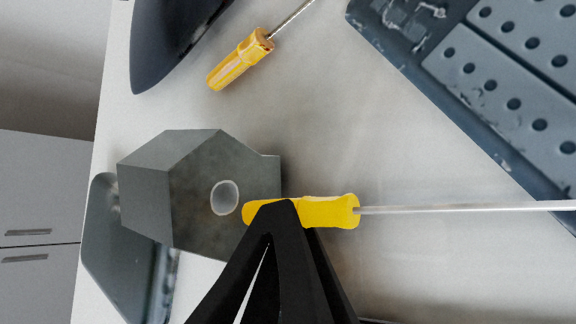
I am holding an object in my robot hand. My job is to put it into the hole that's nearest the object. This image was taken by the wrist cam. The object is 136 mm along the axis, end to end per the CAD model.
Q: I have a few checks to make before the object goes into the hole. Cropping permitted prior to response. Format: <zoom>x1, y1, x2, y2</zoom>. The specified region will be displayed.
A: <zoom>170, 120, 330, 280</zoom>
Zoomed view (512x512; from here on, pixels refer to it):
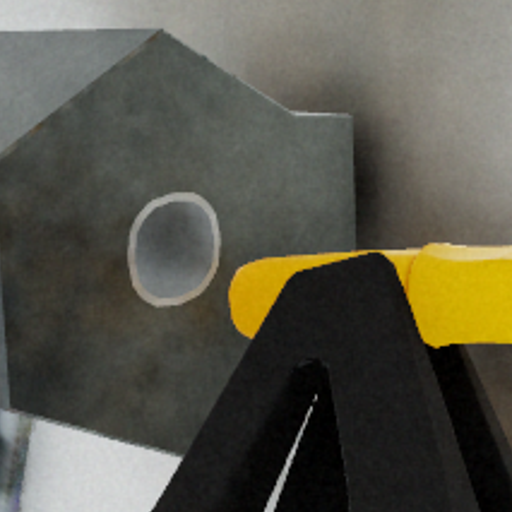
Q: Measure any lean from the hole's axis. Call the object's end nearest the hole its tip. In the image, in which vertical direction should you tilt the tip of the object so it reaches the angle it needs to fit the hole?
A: Up
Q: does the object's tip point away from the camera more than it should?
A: no
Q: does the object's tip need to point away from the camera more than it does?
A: yes
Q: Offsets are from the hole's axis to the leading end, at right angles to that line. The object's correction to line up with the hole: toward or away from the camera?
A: Toward
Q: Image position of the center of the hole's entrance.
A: [175, 249]
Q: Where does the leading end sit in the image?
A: [248, 299]
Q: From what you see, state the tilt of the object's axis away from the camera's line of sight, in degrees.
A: 48°
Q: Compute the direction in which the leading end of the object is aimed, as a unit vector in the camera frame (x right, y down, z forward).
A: [-0.82, 0.11, 0.56]
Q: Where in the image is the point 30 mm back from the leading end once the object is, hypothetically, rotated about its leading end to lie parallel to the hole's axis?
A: [411, 339]
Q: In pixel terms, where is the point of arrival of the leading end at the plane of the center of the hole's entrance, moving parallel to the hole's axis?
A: [217, 292]
